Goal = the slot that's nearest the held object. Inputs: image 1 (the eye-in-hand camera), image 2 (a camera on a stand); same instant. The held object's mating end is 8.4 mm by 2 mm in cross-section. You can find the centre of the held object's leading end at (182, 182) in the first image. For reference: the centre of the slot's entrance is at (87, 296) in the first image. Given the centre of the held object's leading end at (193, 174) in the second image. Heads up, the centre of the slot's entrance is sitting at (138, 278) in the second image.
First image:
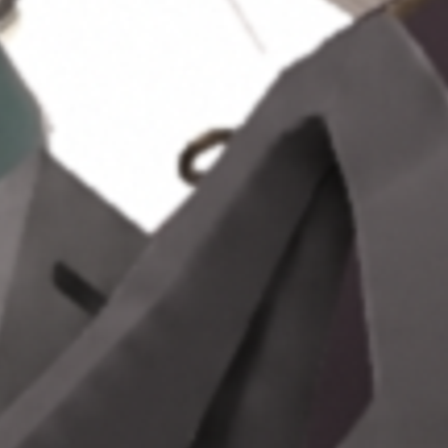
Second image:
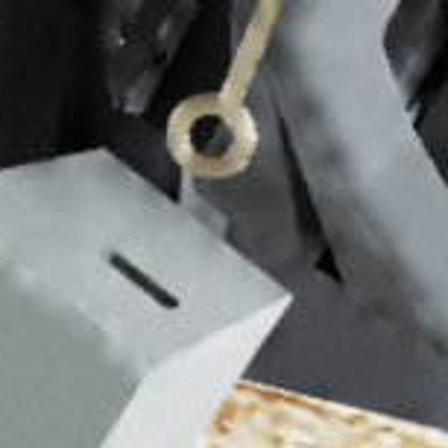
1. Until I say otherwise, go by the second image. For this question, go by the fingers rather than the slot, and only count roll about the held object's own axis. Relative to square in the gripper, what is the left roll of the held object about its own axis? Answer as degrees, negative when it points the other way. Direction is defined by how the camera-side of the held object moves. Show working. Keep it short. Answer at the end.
Across its leading end, its midline runs from (162, 160) to (223, 187)
Square in the fingers, that would run from (167, 156) to (219, 192)
So it's rolled about 25° right
Answer: -25
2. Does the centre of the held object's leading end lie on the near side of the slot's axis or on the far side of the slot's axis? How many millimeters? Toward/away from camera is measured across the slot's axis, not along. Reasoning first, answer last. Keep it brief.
The second image: leading end at (193, 174), slot at (138, 278)
The first image: leading end at (182, 182), slot at (87, 296)
Let g be the gap along the axis, d the offset away from the second image's camera, and s the offset to the right in the second image
s ≈ -0.7 mm
In the second image it looks 11.0 mm out along the axis: 0.92 g + 0.38 d = 11.0
In the first image it looks -2.8 mm across the axis (down is positive): 0.75 d - 0.67 s = -2.8
Solving: g = 13.8 mm, d = -4.4 mm
Answer: 4.4 mm to the near side
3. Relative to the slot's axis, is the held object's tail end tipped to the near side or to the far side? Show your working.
If it were straight, the held object would be seen about 71° from end-on
It's seen about 67° from end-on
Its tail end leans 71 - 67 = 4° to the near side, so its leading end points to the far side
Answer: near side
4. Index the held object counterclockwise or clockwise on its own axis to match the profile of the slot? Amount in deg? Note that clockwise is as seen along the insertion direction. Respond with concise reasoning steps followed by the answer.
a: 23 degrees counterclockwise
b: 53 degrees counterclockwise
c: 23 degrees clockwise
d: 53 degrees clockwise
Across its leading end, its midline runs from (162, 160) to (223, 187)
Matched to the slot, that would run from (166, 156) to (220, 192)
So it's rolled about 23° counterclockwise
Answer: c
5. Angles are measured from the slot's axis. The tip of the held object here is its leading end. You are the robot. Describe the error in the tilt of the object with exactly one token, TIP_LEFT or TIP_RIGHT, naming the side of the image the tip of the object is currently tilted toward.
TIP_RIGHT
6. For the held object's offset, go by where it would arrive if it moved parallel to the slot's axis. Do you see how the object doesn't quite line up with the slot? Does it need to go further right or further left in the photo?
It needs to go further right.
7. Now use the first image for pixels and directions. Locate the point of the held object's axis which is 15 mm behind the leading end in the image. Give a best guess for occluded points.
(293, 93)
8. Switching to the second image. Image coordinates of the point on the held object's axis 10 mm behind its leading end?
(236, 82)
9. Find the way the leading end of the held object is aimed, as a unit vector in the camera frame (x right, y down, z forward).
[-0.42, 0.76, 0.50]
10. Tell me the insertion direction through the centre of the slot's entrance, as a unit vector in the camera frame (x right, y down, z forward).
[-0.52, 0.75, 0.42]
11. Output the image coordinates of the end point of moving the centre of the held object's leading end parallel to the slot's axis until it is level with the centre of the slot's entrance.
(123, 289)
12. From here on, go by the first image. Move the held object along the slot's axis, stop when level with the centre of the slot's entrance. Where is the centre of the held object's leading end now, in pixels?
(89, 259)
